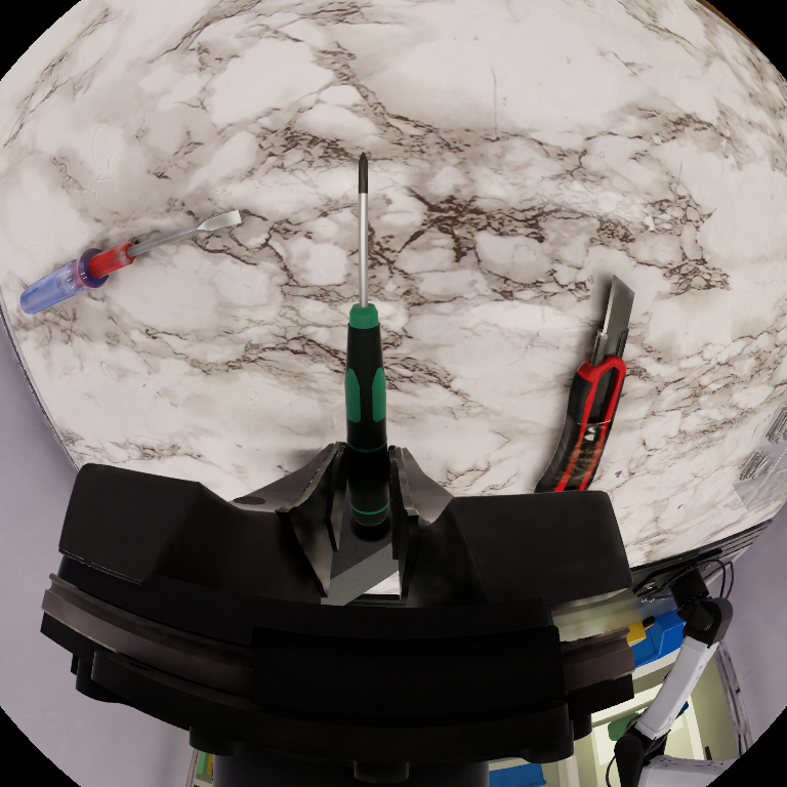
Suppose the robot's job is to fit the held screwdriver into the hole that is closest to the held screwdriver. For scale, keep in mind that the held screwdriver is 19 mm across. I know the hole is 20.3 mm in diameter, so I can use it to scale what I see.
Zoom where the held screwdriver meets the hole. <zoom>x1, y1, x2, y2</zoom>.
<zoom>240, 390, 440, 590</zoom>
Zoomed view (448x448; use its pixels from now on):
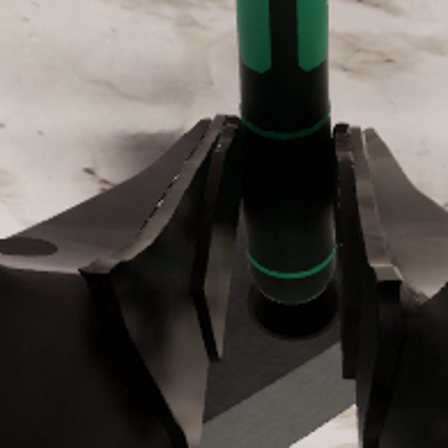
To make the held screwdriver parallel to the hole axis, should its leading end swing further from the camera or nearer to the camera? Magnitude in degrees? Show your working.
If it were straight, the held screwdriver would be seen about 36° from end-on
It's seen about 39° from end-on
Its back end leans 39 - 36 = 3° further from the camera, so its leading end points nearer to the camera
Answer: further, 3°
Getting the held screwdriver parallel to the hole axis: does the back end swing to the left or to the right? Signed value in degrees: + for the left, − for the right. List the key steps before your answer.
Leading end at (292, 276)
50 mm back along its center line: (284, 100)
If it were straight, that would be at (280, 110)
The difference has a component of 4.8 px to the right
At about 5.66 px/mm, that's 4.8 / 5.66 = 0.8 mm
Its back end leans asin(0.8 / 50) = 1° that way, so its leading end points to the left
Answer: 1
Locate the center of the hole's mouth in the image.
(295, 300)
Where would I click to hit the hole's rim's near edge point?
(298, 337)
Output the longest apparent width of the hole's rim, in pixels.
87 px
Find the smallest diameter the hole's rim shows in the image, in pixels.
71 px
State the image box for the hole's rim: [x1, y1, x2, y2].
[251, 266, 338, 337]
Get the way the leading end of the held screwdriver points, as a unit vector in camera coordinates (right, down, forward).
[-0.02, 0.85, 0.52]
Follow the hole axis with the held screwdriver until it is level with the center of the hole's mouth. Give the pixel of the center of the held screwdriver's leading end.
(294, 306)
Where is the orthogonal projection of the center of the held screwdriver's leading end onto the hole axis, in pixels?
(292, 270)
